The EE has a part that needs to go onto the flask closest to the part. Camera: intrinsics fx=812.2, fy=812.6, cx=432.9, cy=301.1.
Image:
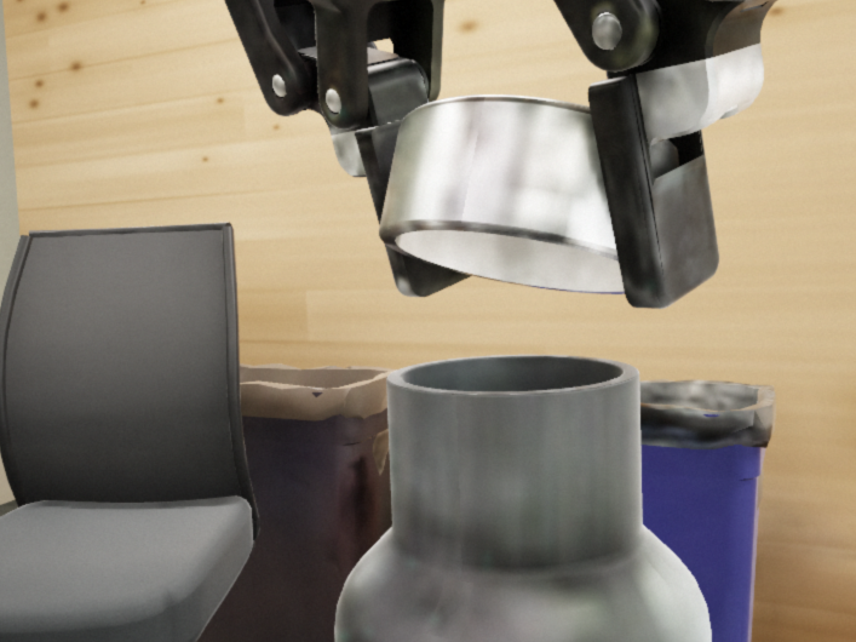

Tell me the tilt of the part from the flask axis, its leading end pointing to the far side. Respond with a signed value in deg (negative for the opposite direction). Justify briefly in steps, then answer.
If it were straight, the part would be seen about 89° from end-on
It's seen about 100° from end-on
Its back end leans 100 - 89 = 11° to the far side, so its leading end points to the near side
Final answer: -11
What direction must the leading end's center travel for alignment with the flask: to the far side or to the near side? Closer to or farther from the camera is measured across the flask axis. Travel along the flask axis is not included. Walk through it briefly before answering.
Leading end at (520, 264), flask at (511, 371)
Gap along the axis ≈ 20.5 mm
Pushed straight on, it lands at (523, 369)
Its miss has a component of 2.0 px to the far side
Scale that way ≈ 0.8 px/mm
Offset = 2.0 / 0.8 = 2.5 mm
Final answer: Near side
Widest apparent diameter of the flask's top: 253 px
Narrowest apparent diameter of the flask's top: 40 px
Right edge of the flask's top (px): (639, 368)
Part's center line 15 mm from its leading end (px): (533, 189)
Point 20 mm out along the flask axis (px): (507, 267)
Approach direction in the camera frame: [0.04, 1.00, 0.07]
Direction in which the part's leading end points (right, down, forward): [-0.18, 0.98, -0.11]
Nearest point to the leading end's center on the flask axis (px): (507, 264)
